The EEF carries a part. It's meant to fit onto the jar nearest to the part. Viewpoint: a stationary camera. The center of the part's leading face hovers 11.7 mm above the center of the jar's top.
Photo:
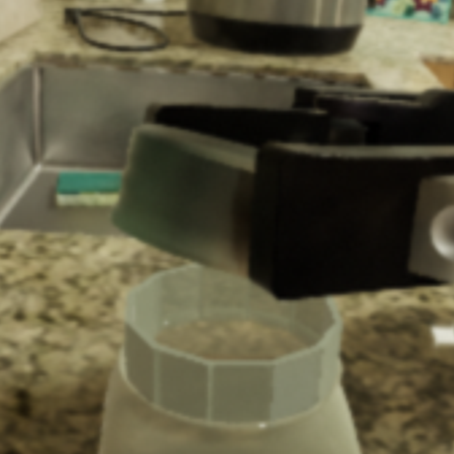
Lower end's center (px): (236, 248)
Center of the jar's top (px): (232, 308)
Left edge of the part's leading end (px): (110, 214)
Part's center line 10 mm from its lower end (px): (252, 192)
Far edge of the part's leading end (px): (232, 227)
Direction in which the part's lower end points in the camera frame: [-0.28, 0.95, 0.13]
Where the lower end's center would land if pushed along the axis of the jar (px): (233, 309)
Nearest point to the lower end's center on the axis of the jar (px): (236, 248)
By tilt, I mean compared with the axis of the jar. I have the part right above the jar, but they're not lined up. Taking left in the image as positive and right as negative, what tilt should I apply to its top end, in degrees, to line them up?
12°
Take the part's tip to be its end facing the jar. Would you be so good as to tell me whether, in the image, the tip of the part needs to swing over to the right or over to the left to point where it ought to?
It needs to swing 12° over to the right.
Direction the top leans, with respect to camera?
Away from the camera.
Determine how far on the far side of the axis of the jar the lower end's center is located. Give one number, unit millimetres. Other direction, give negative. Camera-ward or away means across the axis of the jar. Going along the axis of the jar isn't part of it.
-0.2
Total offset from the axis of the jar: 0.2 mm
